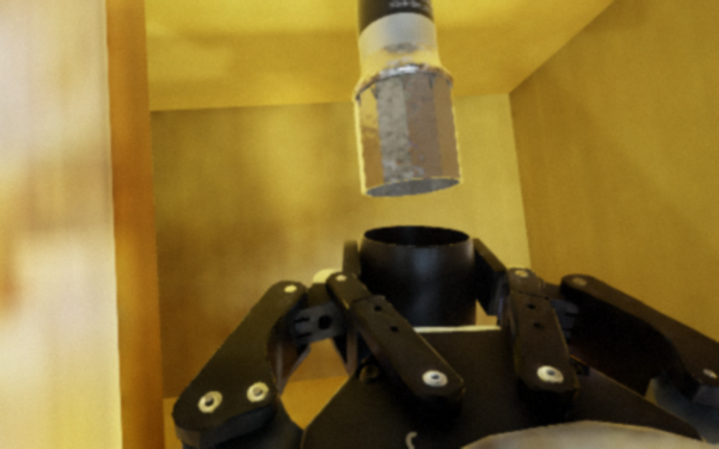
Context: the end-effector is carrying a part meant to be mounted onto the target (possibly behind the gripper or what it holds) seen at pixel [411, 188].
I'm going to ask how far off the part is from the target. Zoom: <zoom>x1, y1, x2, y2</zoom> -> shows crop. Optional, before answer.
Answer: <zoom>270, 160, 530, 420</zoom>
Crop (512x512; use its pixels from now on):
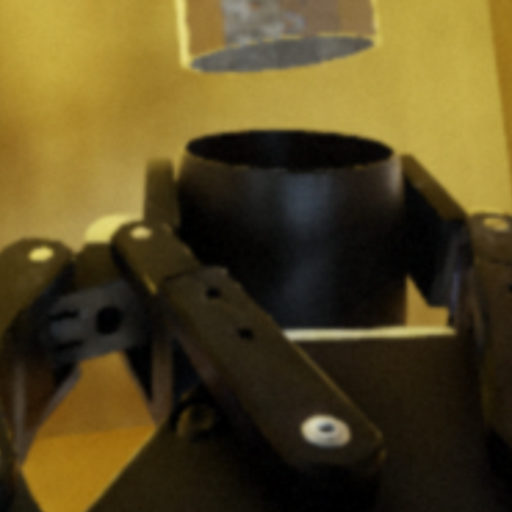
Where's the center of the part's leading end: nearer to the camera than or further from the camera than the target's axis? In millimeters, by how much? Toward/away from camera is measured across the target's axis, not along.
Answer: Unclear from this view: somewhere between 13.0 mm nearer and 5.0 mm further. I'd look again from closer, or from another side.
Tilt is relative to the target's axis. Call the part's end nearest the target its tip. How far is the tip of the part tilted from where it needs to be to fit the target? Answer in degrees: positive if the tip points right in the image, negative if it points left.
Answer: +7°
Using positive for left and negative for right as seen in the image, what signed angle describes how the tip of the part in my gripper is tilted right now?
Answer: -7°
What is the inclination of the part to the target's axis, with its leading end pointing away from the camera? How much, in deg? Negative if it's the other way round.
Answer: -13
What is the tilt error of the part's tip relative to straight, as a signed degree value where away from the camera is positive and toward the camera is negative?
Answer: -13°
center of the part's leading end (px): (286, 145)
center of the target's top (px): (279, 56)
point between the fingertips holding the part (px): (272, 187)
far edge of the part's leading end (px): (287, 127)
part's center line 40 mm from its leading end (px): (284, 303)
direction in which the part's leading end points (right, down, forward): [-0.01, -0.98, -0.17]
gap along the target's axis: 23.2 mm
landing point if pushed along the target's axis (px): (276, 50)
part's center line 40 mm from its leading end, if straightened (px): (304, 316)
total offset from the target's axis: 9.9 mm
